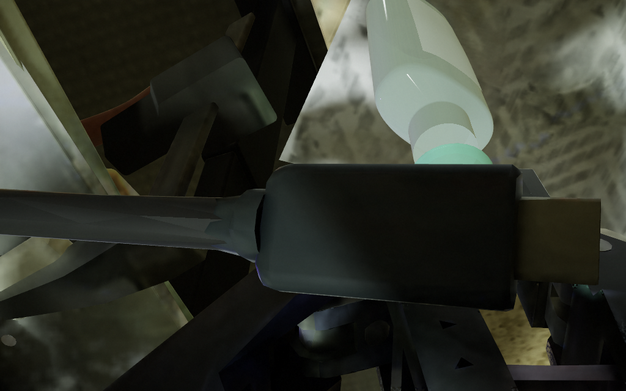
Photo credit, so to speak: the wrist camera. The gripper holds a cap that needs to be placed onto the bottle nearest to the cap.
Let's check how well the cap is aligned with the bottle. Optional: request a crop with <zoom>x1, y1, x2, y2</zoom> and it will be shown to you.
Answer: <zoom>380, 100, 550, 270</zoom>
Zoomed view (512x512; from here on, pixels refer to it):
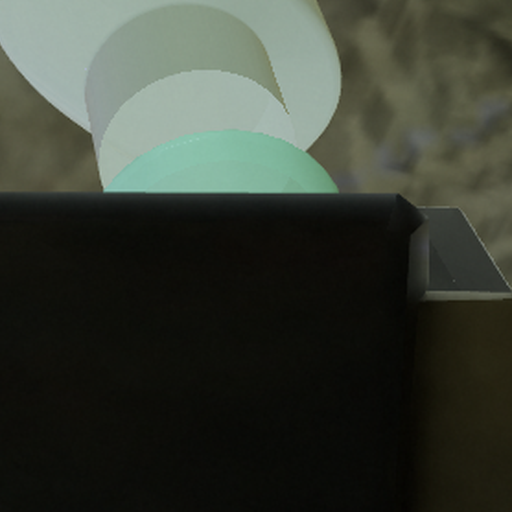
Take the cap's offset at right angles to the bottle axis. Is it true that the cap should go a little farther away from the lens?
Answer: No
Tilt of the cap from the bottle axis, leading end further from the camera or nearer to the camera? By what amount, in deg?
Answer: Nearer, 1°
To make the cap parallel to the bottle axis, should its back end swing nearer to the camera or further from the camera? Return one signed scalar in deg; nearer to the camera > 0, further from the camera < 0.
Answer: 1
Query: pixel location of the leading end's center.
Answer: (213, 239)
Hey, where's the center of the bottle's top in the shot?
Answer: (196, 157)
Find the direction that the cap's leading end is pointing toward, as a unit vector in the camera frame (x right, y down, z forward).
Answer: [0.01, -0.57, 0.82]
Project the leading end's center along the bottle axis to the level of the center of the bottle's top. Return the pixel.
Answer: (198, 185)
